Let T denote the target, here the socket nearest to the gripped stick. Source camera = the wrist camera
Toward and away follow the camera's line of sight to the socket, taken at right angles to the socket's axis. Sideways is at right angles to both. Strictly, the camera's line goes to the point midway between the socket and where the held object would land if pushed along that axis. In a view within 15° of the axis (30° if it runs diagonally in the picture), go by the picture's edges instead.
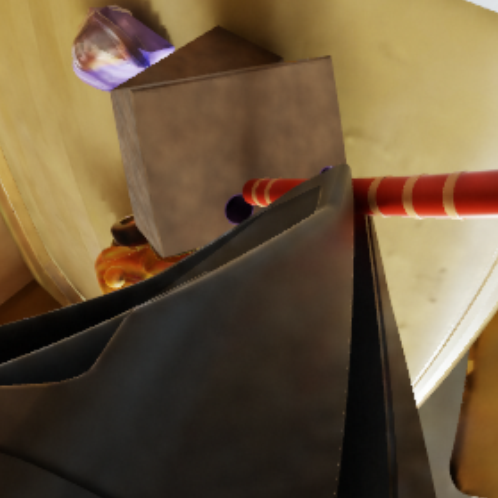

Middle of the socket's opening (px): (239,209)
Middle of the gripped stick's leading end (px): (251,191)
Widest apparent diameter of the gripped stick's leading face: 26 px
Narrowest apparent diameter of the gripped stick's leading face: 23 px
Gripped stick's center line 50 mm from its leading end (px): (378,196)
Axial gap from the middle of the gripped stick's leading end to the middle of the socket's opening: 2 mm
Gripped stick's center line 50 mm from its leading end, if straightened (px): (375,238)
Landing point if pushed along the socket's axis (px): (248,190)

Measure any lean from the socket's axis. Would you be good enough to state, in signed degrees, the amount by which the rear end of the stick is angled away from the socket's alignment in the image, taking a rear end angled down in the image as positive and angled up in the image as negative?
-9°
